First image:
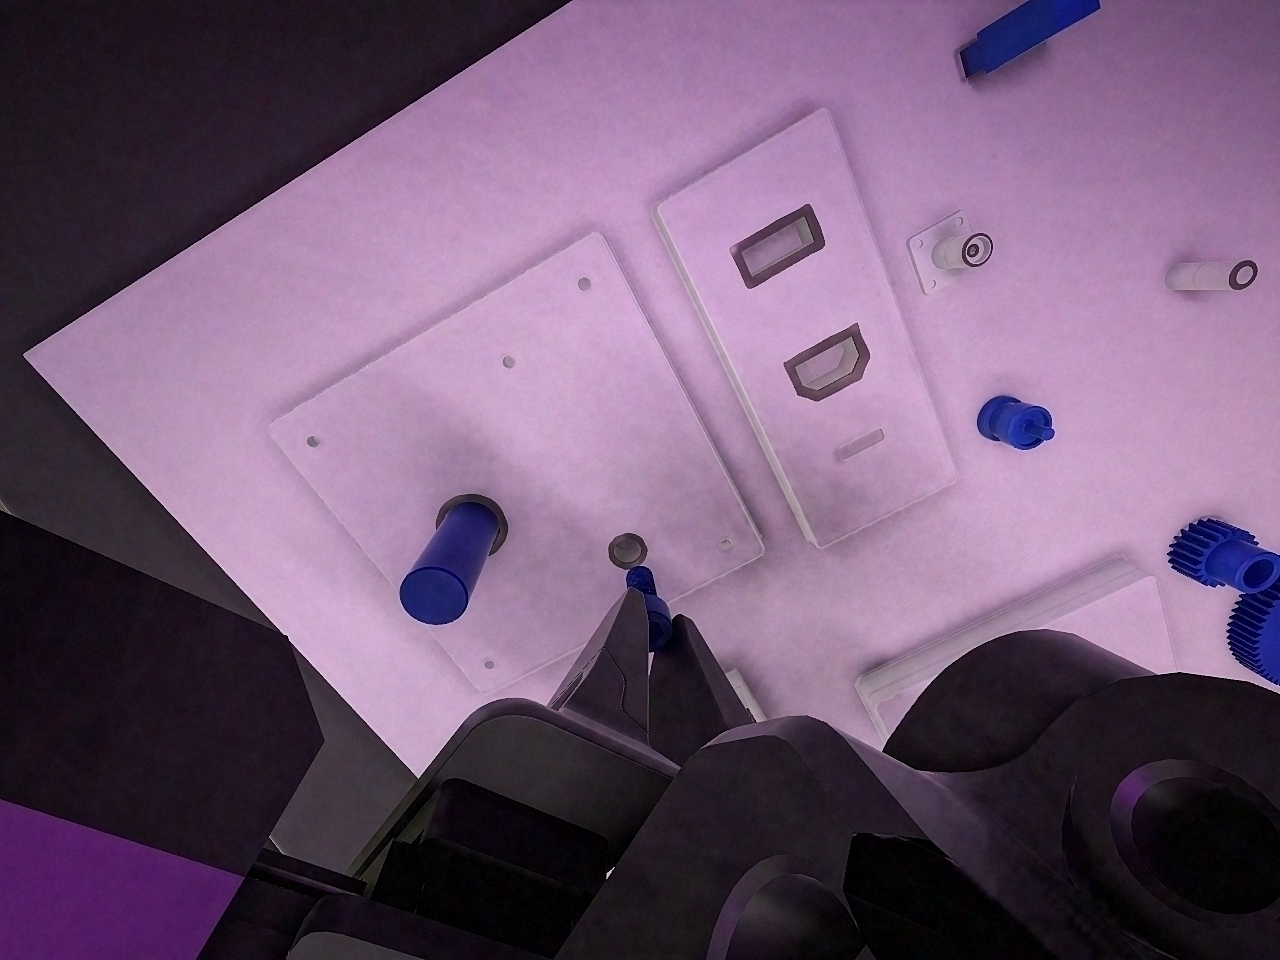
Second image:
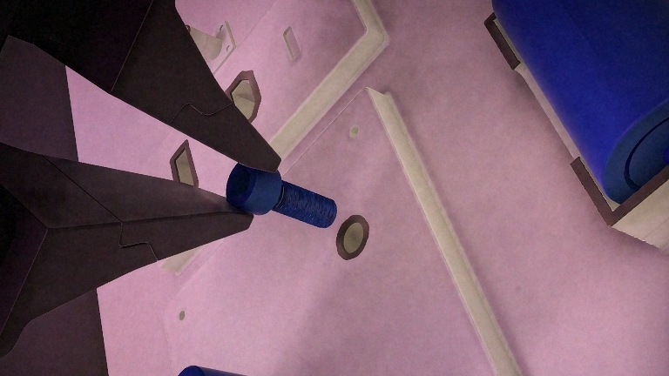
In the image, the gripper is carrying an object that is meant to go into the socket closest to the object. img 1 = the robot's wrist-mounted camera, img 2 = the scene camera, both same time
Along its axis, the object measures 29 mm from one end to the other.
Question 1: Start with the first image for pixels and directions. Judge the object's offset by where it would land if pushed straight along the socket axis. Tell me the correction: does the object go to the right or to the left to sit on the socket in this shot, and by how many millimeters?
To the left, 2.7 millimeters
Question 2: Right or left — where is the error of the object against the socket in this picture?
Right
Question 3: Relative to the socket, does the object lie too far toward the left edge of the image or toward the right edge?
It lies too far toward the right edge.
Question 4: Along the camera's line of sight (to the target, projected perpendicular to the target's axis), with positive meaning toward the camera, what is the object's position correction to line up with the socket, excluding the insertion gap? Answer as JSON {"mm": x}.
{"mm": 2.9}
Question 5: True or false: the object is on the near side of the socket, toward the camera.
False
